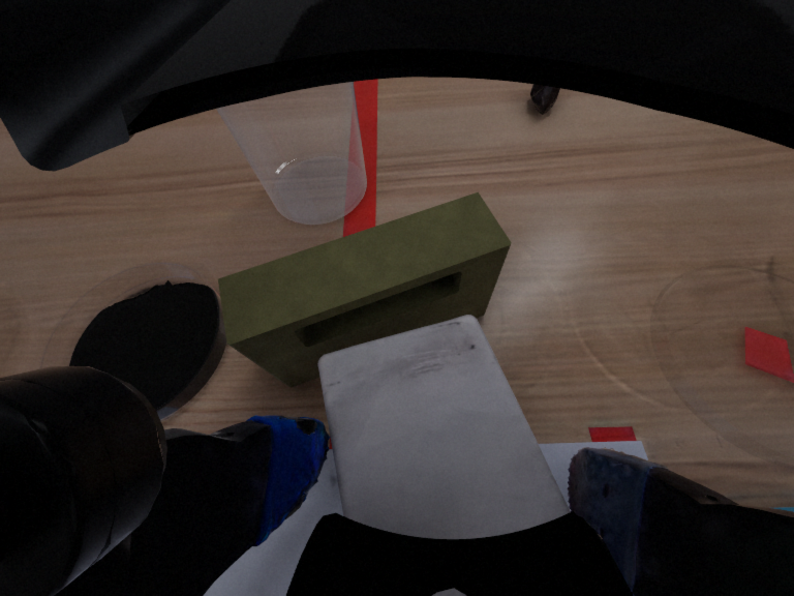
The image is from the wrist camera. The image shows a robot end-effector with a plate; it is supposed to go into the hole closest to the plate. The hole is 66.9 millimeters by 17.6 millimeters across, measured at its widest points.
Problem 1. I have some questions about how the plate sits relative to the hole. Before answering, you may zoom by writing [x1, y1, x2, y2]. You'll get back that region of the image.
[260, 156, 700, 596]
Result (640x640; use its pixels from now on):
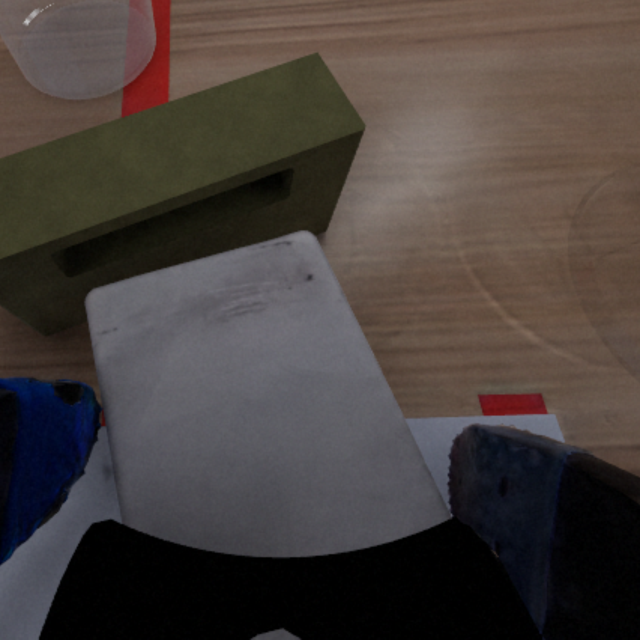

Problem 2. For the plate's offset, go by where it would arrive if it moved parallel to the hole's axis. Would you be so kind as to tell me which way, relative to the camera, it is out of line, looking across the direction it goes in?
Away from the camera

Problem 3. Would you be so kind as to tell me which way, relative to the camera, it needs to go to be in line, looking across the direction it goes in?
Toward the camera

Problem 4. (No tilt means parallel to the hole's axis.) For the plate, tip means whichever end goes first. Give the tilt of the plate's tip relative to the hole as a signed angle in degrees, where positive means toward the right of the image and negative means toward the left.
+3°

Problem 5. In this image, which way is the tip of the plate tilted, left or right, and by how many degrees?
Right, 3 degrees

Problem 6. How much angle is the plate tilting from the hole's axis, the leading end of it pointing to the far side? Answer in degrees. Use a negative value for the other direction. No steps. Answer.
+6

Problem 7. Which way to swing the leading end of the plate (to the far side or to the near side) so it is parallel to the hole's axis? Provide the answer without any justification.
near side

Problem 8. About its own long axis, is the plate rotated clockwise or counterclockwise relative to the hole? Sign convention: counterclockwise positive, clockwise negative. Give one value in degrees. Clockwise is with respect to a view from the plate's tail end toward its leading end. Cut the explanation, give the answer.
-3

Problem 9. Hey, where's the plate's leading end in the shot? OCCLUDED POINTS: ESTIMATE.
(201, 266)

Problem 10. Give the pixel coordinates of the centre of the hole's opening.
(178, 224)

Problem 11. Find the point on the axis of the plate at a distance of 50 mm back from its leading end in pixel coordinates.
(266, 466)

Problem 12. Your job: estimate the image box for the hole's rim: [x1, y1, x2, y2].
[47, 165, 295, 278]

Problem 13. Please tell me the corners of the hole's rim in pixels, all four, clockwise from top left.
(47, 254), (295, 165), (288, 198), (68, 278)

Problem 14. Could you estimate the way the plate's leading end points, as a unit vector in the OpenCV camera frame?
[-0.27, -0.79, 0.55]

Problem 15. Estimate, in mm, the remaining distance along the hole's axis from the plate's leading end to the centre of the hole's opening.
11.8 mm

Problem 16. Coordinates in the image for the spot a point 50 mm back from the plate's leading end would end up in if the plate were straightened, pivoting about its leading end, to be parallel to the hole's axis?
(279, 462)

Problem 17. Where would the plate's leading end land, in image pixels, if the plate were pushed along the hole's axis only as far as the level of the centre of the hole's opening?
(186, 228)
